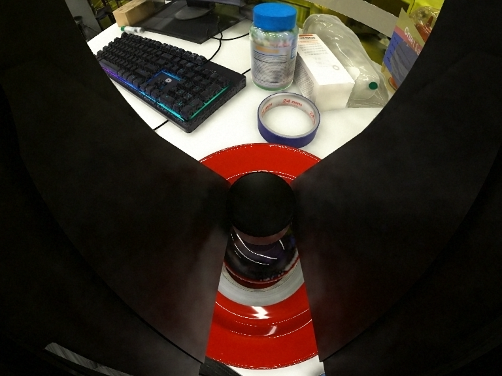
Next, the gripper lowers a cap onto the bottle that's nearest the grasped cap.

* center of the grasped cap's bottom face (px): (261, 216)
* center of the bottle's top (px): (260, 230)
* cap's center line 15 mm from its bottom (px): (261, 205)
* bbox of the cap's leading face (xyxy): [231, 189, 290, 245]
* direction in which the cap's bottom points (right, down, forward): [0.04, 0.39, 0.92]
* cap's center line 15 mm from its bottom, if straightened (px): (261, 205)
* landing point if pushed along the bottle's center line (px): (260, 225)
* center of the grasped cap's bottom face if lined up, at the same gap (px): (261, 222)
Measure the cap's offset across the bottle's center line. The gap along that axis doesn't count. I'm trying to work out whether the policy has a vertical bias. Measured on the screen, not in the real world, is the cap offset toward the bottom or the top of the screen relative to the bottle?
Top
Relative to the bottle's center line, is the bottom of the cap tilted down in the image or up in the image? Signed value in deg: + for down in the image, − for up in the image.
0.3
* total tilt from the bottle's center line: 0.8 degrees
